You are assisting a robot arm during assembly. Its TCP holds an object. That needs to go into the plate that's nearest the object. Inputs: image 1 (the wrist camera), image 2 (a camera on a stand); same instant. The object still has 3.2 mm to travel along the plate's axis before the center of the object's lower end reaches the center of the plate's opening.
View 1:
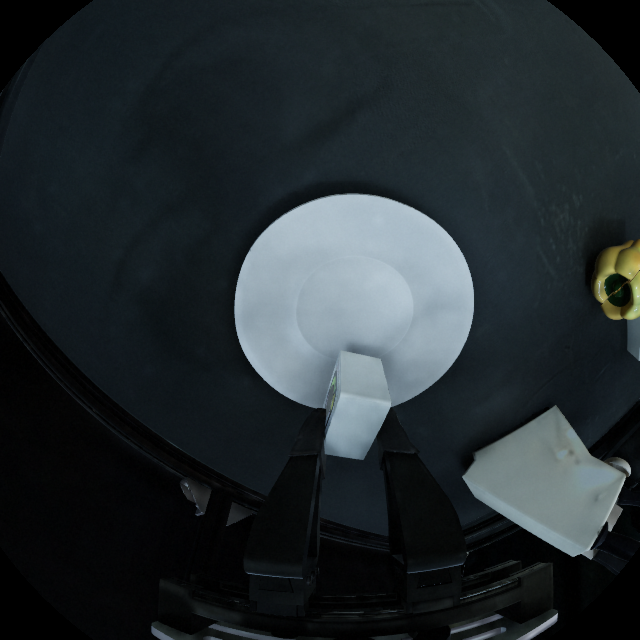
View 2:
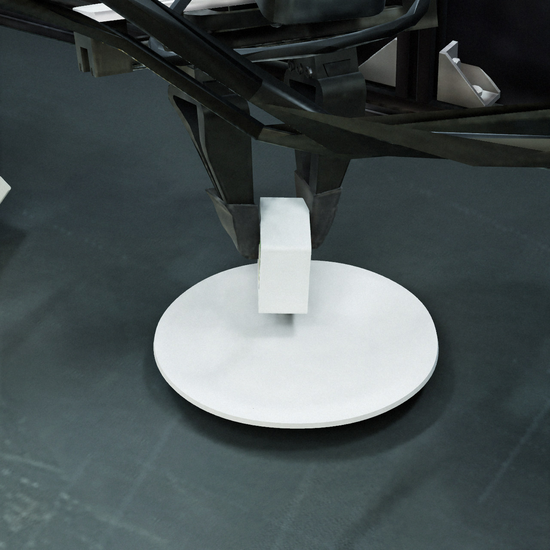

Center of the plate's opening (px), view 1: [357, 325]
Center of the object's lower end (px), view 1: [350, 382]
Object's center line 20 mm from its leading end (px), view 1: [351, 406]
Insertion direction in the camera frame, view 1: [0.04, -0.47, 0.88]
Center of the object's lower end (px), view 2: [281, 288]
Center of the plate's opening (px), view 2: [297, 336]
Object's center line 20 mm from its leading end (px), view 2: [283, 252]
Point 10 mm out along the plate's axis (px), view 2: [296, 317]
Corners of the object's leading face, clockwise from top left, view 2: [257, 261], [304, 262], [307, 315], [258, 314]
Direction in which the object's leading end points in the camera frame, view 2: [-0.04, 0.78, 0.62]
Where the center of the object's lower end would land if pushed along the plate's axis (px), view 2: [282, 294]
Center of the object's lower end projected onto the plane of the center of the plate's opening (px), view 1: [350, 378]
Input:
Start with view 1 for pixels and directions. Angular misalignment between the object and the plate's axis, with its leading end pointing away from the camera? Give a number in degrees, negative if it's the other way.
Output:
5.7
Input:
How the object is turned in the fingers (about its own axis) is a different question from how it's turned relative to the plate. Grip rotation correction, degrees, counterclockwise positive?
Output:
+17.9°
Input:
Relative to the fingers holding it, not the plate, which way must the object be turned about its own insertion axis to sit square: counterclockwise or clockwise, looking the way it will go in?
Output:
Counterclockwise
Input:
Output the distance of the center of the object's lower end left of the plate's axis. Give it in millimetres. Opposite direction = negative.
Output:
6.8
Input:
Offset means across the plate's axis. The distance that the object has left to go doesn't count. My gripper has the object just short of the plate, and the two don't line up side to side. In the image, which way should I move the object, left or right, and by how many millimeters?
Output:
Right, 6.8 mm
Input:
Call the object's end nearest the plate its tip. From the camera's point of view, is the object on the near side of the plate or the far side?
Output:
The far side.
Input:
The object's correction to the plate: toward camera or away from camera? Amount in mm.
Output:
Toward camera, 32.4 mm.
